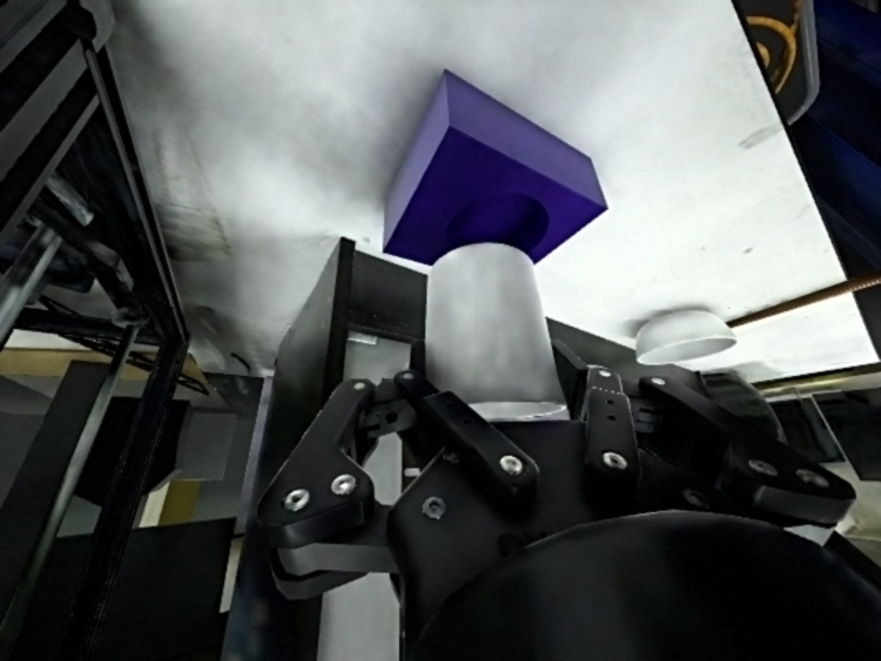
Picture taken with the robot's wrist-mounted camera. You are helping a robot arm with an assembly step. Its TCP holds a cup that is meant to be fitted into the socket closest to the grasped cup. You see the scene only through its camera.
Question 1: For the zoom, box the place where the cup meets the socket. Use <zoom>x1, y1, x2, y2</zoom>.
<zoom>330, 140, 660, 470</zoom>
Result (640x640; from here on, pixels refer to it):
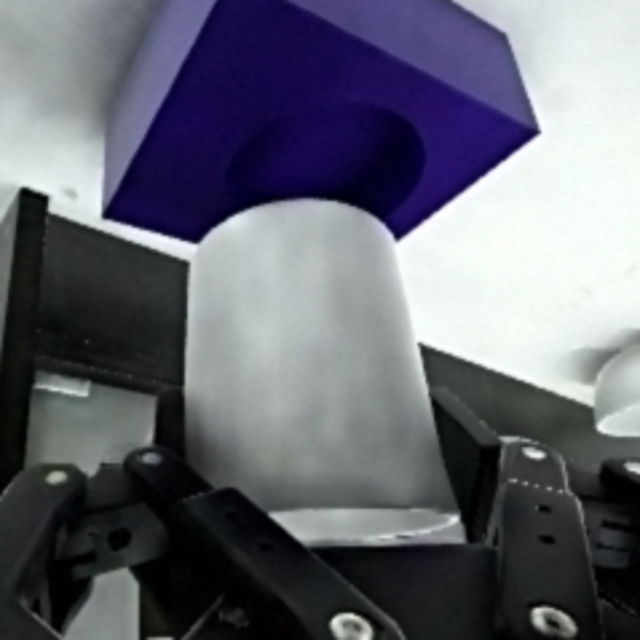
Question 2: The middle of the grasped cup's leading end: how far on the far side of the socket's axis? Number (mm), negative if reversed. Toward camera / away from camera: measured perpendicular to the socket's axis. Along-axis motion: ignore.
-3.7
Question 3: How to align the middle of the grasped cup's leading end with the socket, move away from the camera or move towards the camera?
away
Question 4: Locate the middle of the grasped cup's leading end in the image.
[290, 258]
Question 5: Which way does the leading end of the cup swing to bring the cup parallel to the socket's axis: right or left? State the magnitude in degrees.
1.1 degrees left
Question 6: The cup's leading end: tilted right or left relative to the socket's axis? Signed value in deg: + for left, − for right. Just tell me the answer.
-1.1
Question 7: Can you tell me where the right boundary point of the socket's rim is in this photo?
[424, 164]
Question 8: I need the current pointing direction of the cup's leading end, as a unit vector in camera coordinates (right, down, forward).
[-0.02, -0.92, 0.38]
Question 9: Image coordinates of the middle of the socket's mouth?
[321, 182]
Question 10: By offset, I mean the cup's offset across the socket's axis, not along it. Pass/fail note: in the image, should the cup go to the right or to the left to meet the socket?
To the right
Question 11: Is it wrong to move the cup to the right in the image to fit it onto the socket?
No
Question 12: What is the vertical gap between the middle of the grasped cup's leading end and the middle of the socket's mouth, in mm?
30.0
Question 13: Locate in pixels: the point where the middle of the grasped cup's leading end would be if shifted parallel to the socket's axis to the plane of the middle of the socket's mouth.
[282, 182]
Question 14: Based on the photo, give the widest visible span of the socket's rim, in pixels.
204
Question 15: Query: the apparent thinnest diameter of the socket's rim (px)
134
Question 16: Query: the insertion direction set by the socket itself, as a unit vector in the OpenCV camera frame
[-0.04, -0.92, 0.40]
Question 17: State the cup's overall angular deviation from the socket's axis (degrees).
1.3
